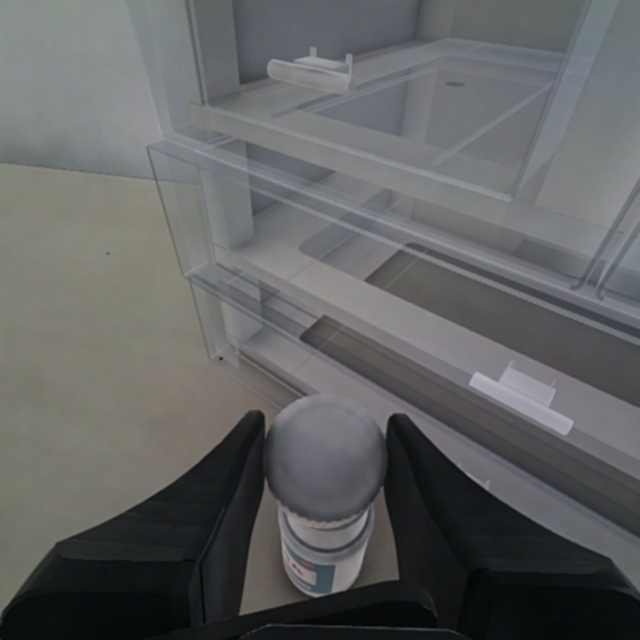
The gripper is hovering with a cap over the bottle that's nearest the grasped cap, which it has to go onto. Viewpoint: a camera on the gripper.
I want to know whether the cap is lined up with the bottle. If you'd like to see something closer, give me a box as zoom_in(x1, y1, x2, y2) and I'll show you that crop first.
zoom_in(220, 370, 470, 620)
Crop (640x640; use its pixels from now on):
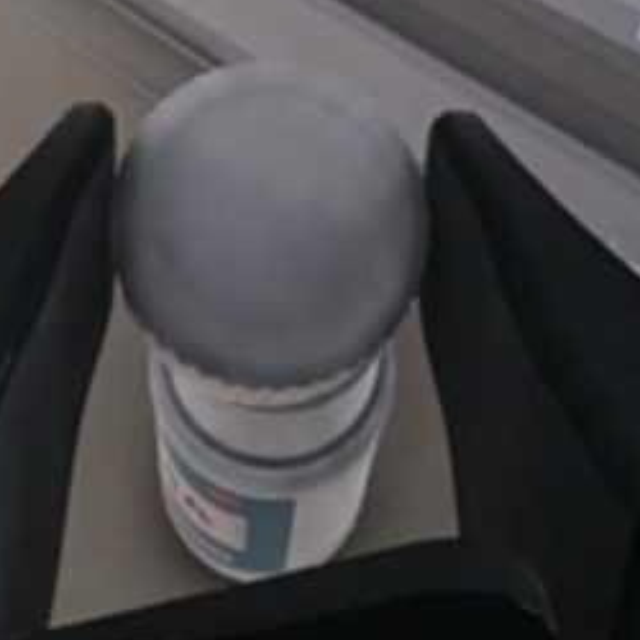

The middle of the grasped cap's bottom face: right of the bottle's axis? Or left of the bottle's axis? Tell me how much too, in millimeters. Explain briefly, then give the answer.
Bottom at (263,246), bottle at (277,294)
Gap along the axis ≈ 17.0 mm
Pushed straight on, it lands at (259,307)
Its miss has a component of 17.4 px left
Scale that way ≈ 7.34 px/mm
Offset = 17.4 / 7.34 = 2.4 mm
Final answer: 2.4 mm left

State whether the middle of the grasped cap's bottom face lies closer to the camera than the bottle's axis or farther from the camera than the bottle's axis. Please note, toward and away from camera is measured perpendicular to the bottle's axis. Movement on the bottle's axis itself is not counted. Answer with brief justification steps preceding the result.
Bottom at (263,246), bottle at (277,294)
Gap along the axis ≈ 17.0 mm
Pushed straight on, it lands at (259,307)
Its miss has a component of 14.7 px closer to the camera
Scale that way ≈ 7.19 px/mm
Offset = 14.7 / 7.19 = 2.0 mm
Final answer: Closer

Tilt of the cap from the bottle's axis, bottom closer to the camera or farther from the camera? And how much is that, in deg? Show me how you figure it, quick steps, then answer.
If it were straight, the cap would be seen about 27° from end-on
It's seen about 12° from end-on
Its rear end leans 27 - 12 = 15° closer to the camera, so its bottom points farther from the camera
Final answer: 15 degrees farther

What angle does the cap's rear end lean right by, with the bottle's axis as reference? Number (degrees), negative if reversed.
2

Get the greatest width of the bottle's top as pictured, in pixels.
226

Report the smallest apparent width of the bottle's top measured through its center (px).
218

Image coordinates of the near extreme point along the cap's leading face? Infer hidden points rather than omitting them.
(248,405)

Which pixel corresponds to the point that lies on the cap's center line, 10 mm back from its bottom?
(266,227)

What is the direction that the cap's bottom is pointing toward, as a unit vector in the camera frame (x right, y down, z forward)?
[-0.04, 0.53, 0.85]

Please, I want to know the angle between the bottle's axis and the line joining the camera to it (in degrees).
25

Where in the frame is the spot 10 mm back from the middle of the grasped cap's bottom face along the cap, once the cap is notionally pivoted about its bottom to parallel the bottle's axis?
(265,205)

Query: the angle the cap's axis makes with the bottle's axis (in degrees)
15
